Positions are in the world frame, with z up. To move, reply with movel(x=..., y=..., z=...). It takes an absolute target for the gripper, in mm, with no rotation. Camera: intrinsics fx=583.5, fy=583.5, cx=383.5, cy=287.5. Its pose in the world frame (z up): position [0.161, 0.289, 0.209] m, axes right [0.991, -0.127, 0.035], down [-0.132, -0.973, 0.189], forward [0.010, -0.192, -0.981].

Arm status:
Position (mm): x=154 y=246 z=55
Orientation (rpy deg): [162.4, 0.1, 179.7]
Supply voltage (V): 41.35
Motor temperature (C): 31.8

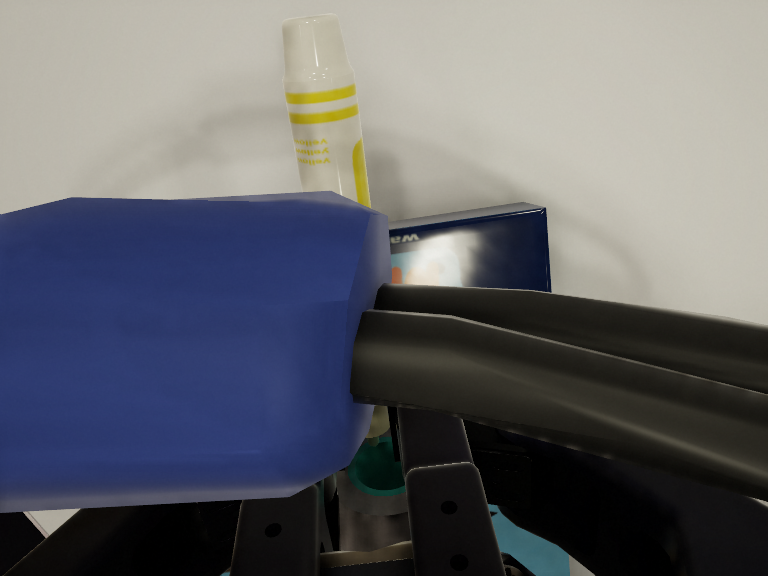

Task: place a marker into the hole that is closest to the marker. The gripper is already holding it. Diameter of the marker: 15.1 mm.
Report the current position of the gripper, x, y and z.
x=154 y=246 z=55
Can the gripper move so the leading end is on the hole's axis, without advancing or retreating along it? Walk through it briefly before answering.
Now at x=154 y=246 z=55
Move by x=3 y=-2 z=8
x: 154 + 3 = 157
y: 246 - 2 = 244
z: 55 + 8 = 63
=> movel(x=157, y=244, z=63)
